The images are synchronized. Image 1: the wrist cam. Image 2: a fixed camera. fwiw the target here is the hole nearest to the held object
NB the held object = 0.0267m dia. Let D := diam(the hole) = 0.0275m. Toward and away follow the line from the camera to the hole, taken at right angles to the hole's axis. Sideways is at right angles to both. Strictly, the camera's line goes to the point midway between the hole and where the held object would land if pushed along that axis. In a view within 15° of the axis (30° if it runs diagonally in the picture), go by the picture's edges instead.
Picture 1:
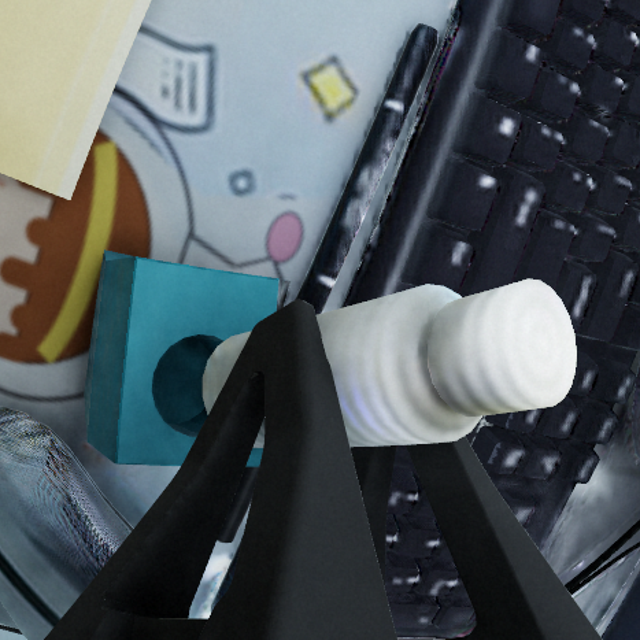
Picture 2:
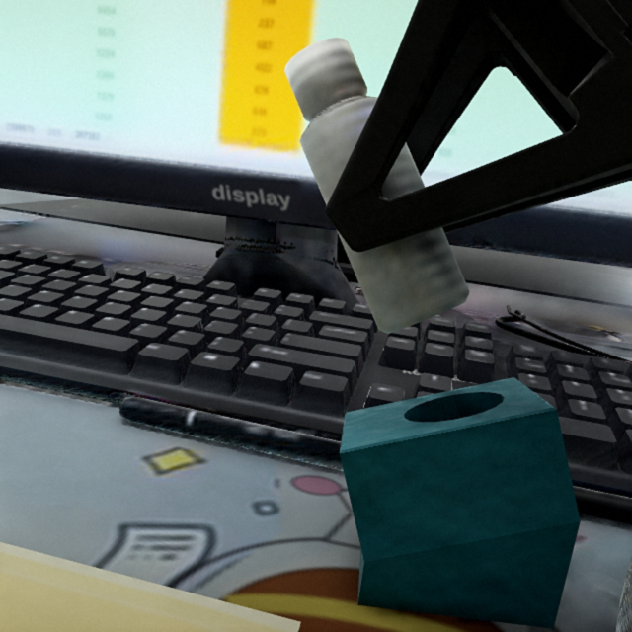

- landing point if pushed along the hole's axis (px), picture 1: (204, 379)
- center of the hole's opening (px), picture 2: (453, 406)
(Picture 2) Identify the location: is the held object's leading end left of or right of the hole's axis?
left
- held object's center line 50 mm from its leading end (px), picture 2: (356, 152)
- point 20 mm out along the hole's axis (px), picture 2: (437, 336)
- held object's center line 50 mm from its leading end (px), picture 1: (404, 369)
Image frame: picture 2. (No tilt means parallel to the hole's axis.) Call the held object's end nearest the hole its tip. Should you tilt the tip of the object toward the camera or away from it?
away
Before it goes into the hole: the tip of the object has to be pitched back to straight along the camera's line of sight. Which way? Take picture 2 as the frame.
Away from the lens
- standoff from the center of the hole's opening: 25.7 mm
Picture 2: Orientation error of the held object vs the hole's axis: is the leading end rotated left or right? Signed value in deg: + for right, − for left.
10
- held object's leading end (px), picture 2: (426, 317)
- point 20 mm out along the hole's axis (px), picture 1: (235, 395)
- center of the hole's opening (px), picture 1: (201, 386)
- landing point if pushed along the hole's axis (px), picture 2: (445, 407)
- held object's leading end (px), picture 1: (249, 390)
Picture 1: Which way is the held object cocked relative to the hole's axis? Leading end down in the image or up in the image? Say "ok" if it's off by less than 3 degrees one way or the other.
down
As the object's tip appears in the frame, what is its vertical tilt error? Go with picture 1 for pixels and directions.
Tip tilted down
